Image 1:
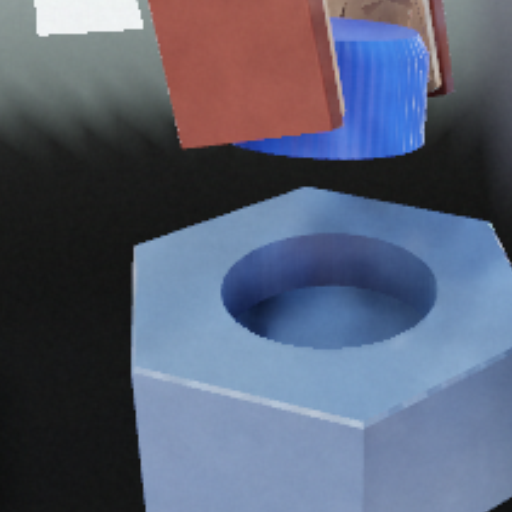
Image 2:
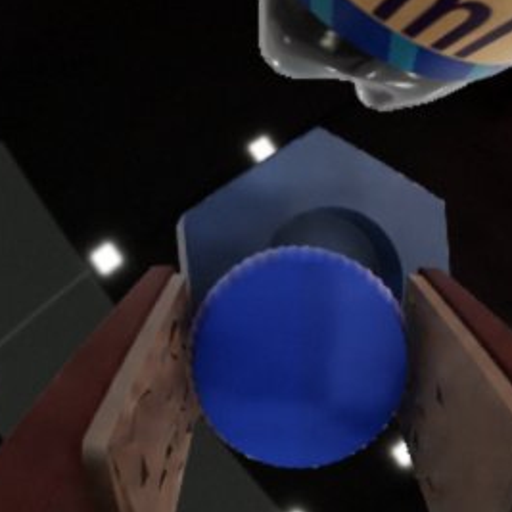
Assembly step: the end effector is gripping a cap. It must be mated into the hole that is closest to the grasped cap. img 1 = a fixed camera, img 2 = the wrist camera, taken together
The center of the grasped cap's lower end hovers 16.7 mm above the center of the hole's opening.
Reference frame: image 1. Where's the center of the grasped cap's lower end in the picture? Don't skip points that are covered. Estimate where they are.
[321, 136]
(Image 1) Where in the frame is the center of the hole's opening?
[330, 286]
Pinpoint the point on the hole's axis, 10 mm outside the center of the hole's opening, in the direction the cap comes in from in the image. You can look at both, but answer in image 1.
[329, 226]
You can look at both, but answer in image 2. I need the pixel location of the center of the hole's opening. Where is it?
[334, 285]
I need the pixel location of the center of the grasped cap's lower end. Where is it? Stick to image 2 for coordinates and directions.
[295, 342]
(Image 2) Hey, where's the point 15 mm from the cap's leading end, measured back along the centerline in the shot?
[301, 368]
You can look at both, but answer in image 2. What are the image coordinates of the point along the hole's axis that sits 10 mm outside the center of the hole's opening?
[354, 287]
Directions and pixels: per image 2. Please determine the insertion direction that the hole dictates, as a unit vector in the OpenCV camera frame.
[-0.25, -0.13, 0.96]
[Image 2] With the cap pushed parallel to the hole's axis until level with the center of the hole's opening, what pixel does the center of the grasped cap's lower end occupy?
[270, 329]
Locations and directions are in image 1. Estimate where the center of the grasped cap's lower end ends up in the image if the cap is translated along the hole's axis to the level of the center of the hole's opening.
[321, 234]
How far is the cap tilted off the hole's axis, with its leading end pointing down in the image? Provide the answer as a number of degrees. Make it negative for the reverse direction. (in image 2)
-7
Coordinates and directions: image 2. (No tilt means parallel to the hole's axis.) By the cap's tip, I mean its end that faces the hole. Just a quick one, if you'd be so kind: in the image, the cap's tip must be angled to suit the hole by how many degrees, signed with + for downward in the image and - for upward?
+7°
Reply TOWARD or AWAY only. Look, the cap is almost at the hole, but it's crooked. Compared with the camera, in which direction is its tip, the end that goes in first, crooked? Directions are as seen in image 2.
AWAY
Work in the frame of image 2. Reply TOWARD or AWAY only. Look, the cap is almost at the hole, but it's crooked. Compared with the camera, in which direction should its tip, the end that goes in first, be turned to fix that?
TOWARD
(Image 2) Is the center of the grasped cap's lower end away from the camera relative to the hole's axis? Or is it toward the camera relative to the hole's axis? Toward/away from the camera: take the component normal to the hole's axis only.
toward
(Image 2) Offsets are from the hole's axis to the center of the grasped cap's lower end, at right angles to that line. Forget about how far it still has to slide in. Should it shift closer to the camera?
No
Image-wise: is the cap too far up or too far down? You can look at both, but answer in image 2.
Too far down
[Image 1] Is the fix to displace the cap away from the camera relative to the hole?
No
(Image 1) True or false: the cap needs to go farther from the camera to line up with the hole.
False
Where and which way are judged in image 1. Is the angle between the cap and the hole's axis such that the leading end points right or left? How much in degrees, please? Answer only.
left, 3 deg
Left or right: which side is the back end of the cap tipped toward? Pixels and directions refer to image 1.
Right
